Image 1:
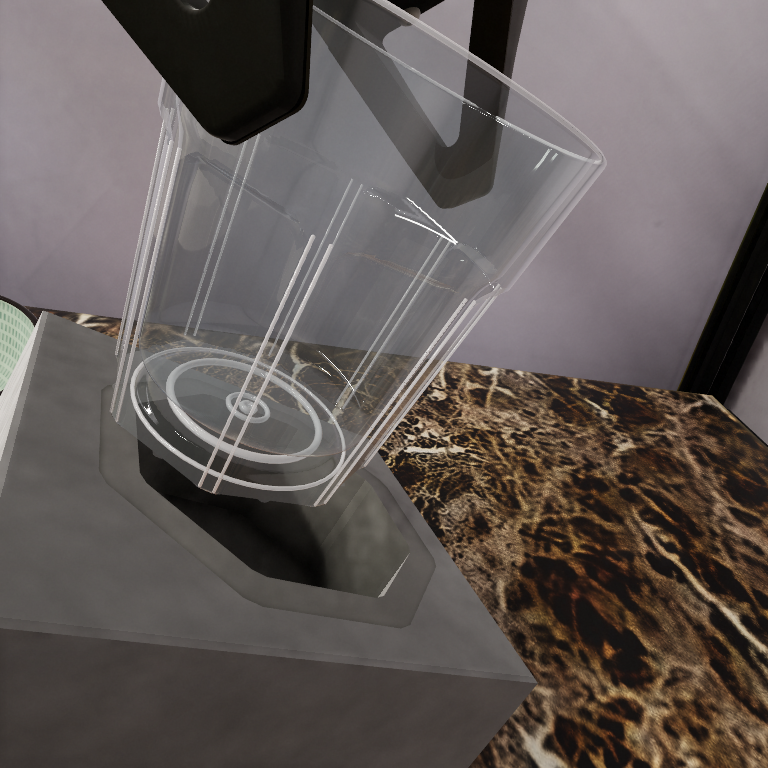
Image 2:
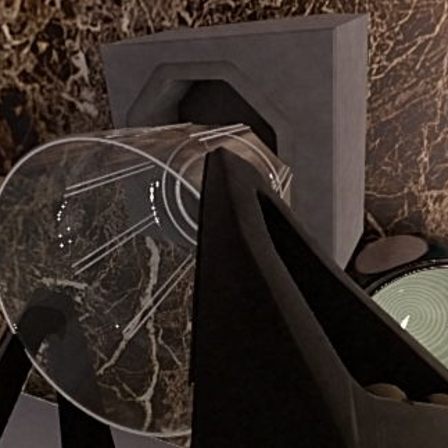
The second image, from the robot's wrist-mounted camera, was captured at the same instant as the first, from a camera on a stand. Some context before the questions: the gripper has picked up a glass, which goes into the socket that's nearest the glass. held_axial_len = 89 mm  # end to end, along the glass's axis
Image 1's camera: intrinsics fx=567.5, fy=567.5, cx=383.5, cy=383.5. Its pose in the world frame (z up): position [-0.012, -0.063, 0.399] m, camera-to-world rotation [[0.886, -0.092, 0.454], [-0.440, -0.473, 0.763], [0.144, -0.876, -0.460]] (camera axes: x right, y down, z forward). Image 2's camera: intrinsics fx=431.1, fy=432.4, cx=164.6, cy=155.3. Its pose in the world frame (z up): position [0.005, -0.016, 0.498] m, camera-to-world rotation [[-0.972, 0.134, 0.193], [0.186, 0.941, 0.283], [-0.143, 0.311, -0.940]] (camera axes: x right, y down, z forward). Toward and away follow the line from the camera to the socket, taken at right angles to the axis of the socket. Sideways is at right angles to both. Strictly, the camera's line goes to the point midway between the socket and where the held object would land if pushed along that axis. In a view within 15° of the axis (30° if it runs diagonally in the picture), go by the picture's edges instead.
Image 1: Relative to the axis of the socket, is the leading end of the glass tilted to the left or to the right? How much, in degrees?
4° right
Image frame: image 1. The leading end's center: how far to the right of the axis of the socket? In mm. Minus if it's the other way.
-16.5
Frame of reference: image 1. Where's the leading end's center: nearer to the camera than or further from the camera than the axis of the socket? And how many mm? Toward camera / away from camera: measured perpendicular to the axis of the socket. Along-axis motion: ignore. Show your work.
Image 1: leading end at [245, 412], socket at [281, 481]
Image 2: leading end at [219, 194], socket at [202, 157]
Let g be the gap along the axis, d the offset away from image 1's camera, and s the offset to the right in image 1
s ≈ -16.5 mm
In image 1 it looks 9.7 mm out along the axis: 0.91 g + 0.42 d + 0.03 s = 9.7
In image 2 it looks 17.3 mm across the axis (down is positive): 0.48 d - 0.88 s = 17.3
Solving: g = 8.5 mm, d = 5.8 mm
Answer: 5.8 mm further
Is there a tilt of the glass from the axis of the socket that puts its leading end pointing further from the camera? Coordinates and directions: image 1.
Yes
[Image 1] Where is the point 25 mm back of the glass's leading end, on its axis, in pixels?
[284, 330]
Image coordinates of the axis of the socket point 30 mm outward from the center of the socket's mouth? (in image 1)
[344, 382]
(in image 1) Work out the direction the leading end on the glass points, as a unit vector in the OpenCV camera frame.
[-0.46, 0.79, 0.40]
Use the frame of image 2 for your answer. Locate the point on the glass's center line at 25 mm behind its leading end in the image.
[196, 213]
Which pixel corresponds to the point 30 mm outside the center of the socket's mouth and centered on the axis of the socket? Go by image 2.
[165, 182]
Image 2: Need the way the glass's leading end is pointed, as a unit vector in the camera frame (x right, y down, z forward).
[0.45, -0.21, 0.87]
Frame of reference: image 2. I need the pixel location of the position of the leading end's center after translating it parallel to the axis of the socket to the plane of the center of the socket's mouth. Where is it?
[227, 187]
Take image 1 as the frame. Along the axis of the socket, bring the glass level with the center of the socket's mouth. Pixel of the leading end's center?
[229, 439]
